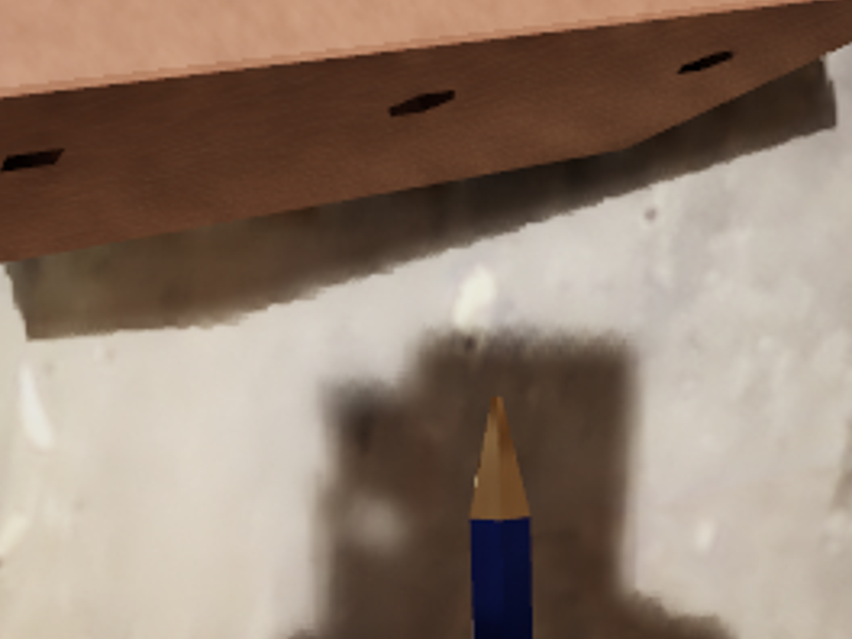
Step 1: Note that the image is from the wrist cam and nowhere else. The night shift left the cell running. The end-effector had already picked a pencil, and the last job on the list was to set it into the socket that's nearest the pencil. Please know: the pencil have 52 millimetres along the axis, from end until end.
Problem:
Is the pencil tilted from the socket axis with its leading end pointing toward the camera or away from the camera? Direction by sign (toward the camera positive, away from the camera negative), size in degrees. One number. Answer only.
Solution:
1
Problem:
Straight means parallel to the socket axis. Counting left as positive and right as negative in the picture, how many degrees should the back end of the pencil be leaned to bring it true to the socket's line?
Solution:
-13°
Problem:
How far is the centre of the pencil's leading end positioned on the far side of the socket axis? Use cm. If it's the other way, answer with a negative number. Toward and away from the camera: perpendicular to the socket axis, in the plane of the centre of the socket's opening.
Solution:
-0.97
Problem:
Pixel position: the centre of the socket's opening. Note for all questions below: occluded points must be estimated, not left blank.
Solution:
[421, 103]
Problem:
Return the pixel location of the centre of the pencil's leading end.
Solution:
[496, 396]
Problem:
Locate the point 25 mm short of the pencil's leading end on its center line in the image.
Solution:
[501, 610]
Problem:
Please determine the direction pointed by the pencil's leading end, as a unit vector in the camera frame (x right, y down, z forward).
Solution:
[-0.03, -0.98, -0.21]
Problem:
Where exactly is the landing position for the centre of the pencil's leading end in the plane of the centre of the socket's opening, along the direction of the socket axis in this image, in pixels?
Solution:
[418, 84]
